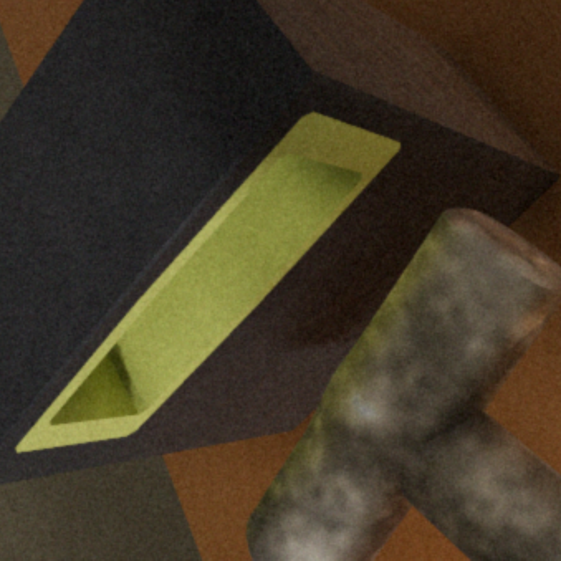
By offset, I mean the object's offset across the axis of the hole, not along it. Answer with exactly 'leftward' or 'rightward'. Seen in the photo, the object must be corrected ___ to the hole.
leftward
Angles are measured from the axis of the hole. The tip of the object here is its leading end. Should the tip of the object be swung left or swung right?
It should be swung right.
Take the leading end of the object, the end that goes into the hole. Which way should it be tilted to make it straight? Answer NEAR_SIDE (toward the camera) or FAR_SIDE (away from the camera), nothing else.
NEAR_SIDE
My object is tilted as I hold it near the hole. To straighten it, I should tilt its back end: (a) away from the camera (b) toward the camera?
a
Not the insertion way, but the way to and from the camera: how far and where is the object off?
2.7 mm too far from the camera
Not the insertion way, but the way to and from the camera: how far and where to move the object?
2.7 mm closer to the camera
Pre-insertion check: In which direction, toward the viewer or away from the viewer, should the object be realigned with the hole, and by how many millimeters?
Toward the viewer, 2.7 mm
